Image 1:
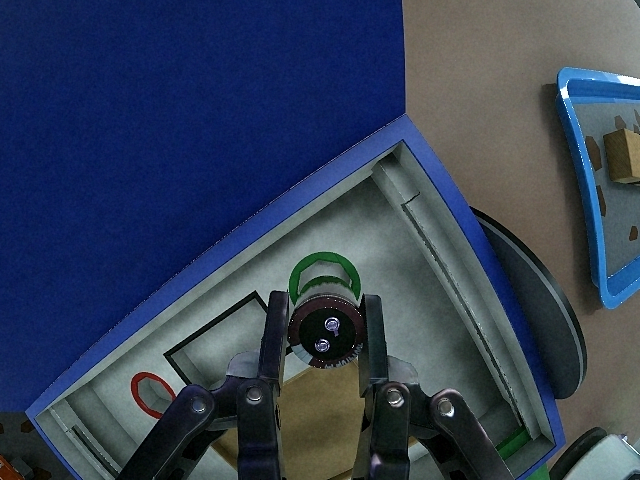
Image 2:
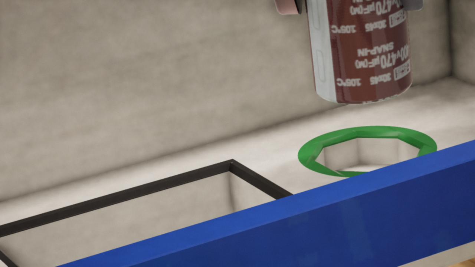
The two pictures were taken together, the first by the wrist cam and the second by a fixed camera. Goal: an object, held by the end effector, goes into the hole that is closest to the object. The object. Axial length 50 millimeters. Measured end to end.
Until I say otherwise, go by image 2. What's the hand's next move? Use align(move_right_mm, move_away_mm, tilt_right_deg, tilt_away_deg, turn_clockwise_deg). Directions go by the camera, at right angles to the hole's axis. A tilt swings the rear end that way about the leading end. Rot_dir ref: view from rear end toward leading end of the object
align(-0.4, 4.0, 2, 2, 0)
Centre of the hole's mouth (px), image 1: [324, 287]
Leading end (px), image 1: [326, 302]
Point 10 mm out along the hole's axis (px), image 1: [325, 290]
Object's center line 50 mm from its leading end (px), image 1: [327, 339]
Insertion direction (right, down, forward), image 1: [-0.01, -0.03, 1.00]
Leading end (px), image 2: [363, 87]
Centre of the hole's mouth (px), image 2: [366, 150]
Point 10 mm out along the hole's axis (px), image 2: [364, 121]
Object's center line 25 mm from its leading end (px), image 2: [356, 10]
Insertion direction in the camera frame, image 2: [0.09, 0.93, 0.35]
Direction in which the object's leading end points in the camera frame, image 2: [0.12, 0.92, 0.38]
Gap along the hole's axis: 23 mm
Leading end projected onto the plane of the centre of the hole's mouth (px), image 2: [368, 155]
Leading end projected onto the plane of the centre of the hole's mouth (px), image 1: [325, 294]
